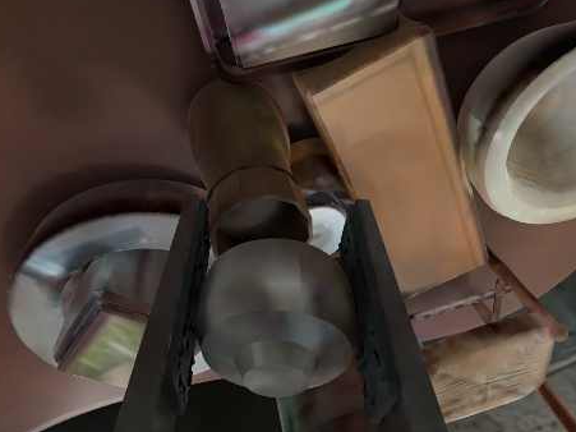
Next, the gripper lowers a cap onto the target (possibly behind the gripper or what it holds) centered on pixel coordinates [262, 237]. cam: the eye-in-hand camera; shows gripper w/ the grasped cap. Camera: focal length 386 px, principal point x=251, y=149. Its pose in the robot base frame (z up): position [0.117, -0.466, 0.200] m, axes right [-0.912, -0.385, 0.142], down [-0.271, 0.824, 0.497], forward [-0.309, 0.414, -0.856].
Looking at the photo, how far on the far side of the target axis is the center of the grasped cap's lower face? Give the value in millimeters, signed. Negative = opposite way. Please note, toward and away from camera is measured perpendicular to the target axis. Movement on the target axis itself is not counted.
-2.9

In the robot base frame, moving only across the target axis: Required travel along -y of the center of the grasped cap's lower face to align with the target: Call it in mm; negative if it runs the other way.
-2.6
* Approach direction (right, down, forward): [-0.14, -0.50, 0.86]

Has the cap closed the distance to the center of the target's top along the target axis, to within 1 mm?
No

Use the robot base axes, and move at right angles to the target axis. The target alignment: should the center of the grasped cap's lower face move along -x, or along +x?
-x
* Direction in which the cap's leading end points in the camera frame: [0.05, -0.55, 0.83]
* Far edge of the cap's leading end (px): x=285, y=327
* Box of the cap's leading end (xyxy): [205, 237, 347, 327]

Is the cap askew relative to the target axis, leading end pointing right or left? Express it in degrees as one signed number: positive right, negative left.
+11

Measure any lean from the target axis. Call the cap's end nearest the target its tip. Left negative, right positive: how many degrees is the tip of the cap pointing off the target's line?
11°

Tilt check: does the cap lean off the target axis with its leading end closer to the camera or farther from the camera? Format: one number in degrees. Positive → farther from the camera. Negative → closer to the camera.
-1
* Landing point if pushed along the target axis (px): x=262, y=231
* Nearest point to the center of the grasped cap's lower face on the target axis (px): x=276, y=293

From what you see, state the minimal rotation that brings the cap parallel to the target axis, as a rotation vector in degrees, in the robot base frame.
[8, -9, 0]
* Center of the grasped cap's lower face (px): x=275, y=287
